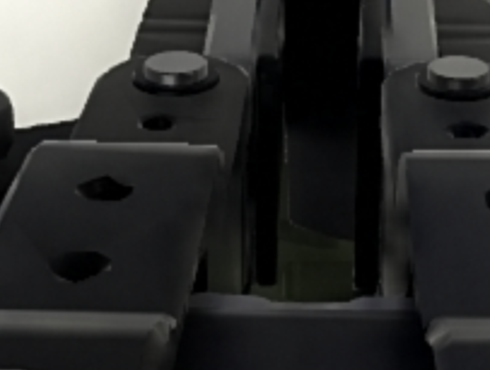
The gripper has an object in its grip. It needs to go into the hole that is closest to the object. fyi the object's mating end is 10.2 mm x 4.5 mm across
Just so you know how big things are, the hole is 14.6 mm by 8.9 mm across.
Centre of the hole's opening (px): [349, 282]
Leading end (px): [330, 234]
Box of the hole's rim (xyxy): [282, 260, 417, 304]
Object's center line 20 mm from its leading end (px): [333, 74]
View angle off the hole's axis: 58°
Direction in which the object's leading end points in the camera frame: [-0.03, 0.93, 0.36]
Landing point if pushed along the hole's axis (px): [330, 247]
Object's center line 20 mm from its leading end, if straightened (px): [334, 74]
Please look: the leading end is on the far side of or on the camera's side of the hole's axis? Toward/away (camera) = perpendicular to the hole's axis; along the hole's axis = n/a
Far side
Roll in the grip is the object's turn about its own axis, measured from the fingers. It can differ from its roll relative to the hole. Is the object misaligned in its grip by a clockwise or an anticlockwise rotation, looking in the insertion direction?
Clockwise
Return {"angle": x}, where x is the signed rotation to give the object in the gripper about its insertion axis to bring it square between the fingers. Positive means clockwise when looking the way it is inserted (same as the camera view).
{"angle": -26}
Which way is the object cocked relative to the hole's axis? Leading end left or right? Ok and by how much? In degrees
0°
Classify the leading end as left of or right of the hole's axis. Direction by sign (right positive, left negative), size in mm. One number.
-2.3
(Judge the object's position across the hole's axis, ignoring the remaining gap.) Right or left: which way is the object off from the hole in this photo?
It's off to the left.
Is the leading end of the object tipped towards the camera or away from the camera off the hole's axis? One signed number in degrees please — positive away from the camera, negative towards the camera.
1
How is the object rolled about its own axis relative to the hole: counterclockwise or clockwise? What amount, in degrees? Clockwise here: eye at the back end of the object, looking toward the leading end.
Clockwise, 27°
